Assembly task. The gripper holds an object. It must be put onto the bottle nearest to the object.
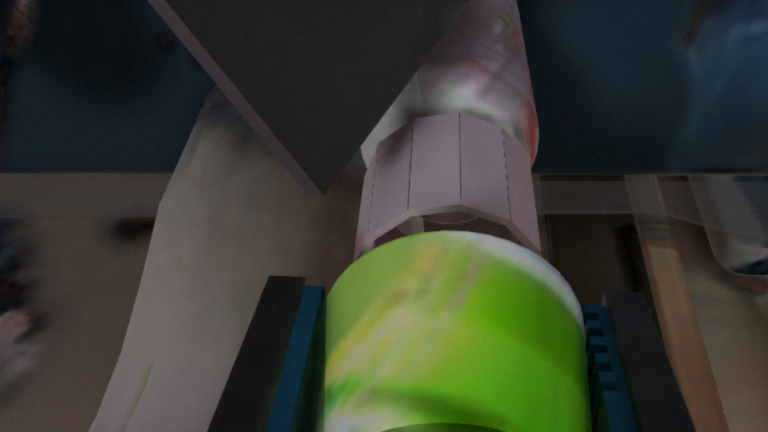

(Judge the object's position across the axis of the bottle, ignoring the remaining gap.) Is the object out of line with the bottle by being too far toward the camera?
Yes
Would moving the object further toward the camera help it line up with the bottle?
No
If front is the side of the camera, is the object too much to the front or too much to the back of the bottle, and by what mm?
Too much to the front, 7.7 mm.
